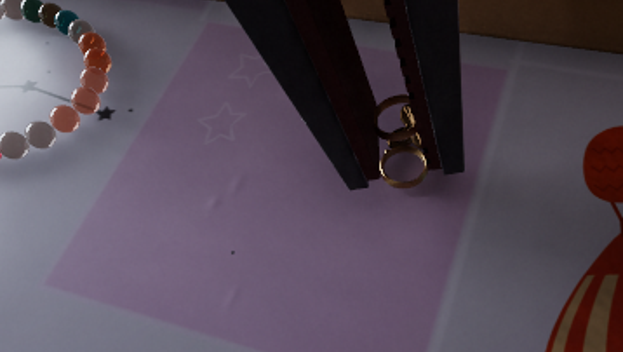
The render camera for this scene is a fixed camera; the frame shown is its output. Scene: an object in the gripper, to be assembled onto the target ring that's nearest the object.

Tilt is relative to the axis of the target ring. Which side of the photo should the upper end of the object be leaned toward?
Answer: The right.
